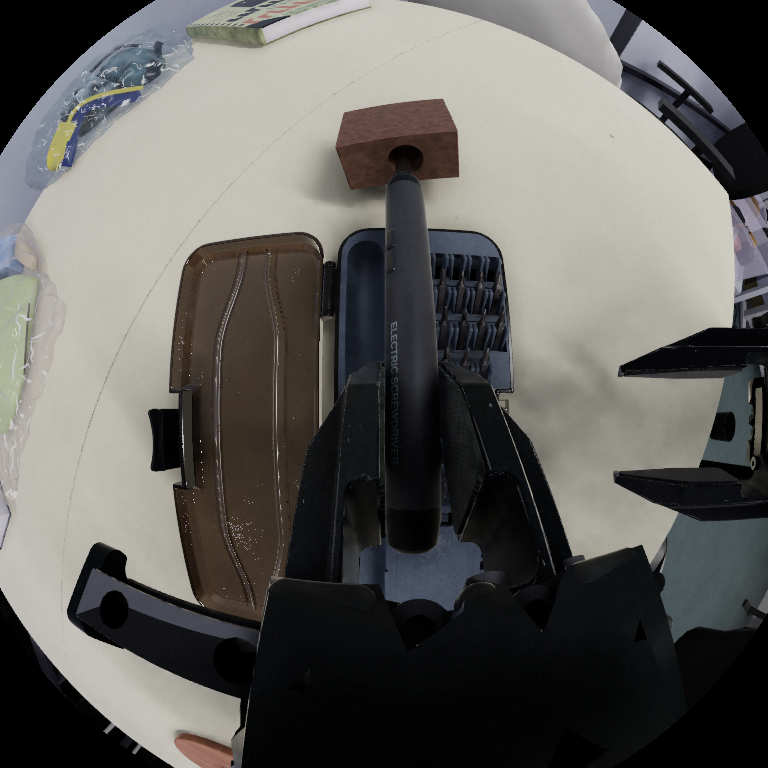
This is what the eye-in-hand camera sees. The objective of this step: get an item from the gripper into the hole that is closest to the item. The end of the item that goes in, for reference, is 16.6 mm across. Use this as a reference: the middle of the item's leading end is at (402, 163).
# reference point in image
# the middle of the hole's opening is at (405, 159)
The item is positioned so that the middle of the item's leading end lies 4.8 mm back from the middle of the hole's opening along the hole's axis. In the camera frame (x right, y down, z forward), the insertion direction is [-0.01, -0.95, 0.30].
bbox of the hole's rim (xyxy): [388, 144, 423, 173]
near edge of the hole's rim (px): (404, 144)
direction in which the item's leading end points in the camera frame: [0.00, -0.97, 0.25]
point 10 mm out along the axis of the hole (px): (407, 169)
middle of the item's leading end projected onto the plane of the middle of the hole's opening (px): (402, 158)

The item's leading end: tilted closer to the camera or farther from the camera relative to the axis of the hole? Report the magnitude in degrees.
closer, 3°

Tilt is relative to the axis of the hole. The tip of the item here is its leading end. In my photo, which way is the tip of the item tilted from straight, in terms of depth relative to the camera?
Toward the camera

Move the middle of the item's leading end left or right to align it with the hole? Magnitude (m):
right, 0.0018 m

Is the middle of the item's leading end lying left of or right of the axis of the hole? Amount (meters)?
left, 0.0018 m

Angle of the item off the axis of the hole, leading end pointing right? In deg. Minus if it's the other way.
1

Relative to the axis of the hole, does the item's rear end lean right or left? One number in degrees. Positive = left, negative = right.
1
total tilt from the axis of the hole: 3°
